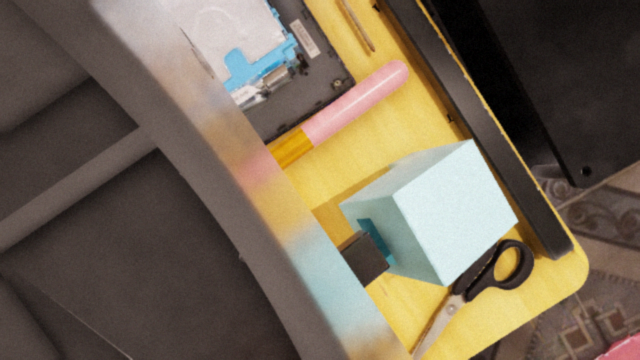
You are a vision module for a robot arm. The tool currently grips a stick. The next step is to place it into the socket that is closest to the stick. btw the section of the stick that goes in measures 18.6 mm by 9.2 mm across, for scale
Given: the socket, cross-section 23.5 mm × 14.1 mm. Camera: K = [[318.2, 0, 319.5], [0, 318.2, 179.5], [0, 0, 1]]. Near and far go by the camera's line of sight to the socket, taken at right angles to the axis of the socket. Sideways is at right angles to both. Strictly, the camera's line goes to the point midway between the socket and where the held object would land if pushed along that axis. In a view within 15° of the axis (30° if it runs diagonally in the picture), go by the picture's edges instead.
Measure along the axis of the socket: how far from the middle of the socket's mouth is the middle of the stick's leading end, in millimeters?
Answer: 3.8 mm
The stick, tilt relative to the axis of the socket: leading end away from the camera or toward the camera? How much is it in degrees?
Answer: Toward, 11 deg
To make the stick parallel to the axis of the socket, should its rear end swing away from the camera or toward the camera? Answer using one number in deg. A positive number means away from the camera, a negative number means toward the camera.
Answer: -11
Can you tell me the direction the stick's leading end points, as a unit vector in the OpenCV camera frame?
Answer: [0.81, -0.56, 0.18]
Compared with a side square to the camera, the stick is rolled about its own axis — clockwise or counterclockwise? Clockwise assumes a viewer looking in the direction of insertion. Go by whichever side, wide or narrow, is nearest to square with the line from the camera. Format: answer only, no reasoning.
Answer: Clockwise
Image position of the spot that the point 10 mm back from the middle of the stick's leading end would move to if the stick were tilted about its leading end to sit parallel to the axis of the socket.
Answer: (357, 260)
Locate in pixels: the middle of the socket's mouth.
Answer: (376, 241)
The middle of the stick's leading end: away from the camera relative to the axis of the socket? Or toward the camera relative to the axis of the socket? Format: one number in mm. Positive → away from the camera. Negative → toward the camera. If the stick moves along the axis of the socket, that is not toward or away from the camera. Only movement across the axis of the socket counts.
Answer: -4.6
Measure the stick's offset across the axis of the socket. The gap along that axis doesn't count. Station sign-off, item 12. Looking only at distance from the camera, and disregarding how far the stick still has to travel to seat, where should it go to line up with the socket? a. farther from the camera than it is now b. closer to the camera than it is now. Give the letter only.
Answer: a
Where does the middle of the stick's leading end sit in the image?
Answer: (375, 247)
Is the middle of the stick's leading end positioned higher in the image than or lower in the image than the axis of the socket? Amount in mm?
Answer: Lower, 1.9 mm
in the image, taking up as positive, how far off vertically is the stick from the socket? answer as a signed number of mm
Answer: -1.9 mm
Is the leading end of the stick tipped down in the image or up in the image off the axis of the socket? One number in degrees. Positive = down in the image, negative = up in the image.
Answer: 0
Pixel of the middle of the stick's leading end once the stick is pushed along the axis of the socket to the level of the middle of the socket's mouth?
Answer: (382, 242)
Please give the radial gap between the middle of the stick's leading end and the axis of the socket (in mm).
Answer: 5.0 mm
